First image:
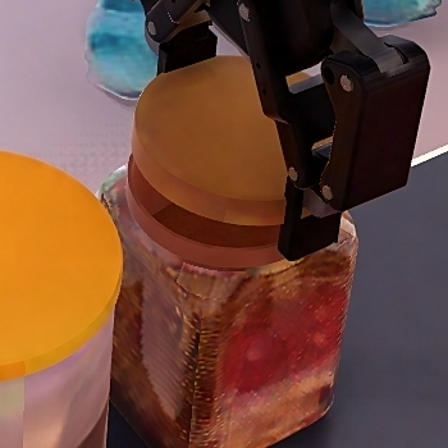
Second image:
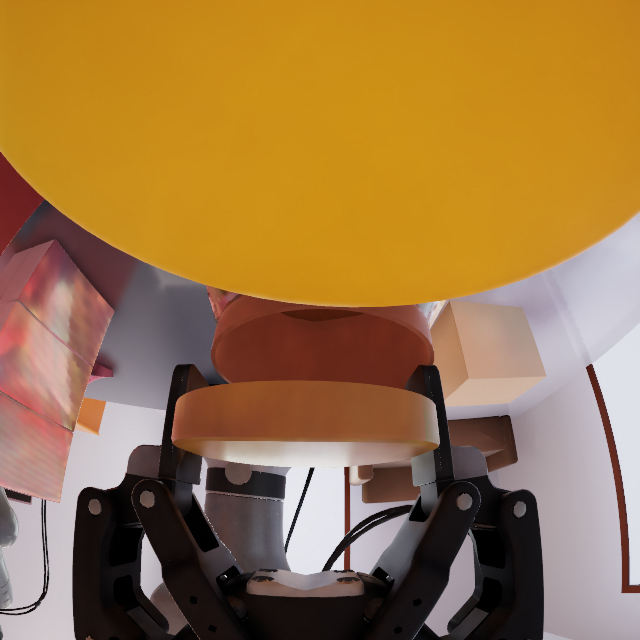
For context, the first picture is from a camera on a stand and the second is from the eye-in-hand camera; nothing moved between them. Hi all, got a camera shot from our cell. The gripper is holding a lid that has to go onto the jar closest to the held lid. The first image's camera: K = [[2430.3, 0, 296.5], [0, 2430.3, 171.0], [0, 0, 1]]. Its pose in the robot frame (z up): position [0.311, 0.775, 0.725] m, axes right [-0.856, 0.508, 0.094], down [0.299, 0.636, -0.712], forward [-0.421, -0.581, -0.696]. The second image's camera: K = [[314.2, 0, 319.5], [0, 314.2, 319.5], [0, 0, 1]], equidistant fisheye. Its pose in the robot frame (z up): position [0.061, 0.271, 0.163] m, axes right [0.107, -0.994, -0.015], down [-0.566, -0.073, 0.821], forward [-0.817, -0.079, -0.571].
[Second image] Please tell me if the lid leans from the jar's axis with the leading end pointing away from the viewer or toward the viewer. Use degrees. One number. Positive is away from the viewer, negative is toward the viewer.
-4
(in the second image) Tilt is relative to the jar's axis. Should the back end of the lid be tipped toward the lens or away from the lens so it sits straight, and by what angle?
Toward the lens, 4°
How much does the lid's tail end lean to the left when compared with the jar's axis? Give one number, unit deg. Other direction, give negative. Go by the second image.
-1
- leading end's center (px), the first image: (242, 149)
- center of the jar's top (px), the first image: (230, 175)
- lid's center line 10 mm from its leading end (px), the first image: (246, 127)
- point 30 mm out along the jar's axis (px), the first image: (237, 114)
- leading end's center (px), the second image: (305, 422)
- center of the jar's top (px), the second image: (322, 372)
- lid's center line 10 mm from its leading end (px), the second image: (305, 454)
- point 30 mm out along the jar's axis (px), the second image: (321, 463)
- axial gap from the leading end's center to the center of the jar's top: 17.3 mm
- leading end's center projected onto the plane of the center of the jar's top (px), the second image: (307, 372)
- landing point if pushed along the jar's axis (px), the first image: (239, 184)
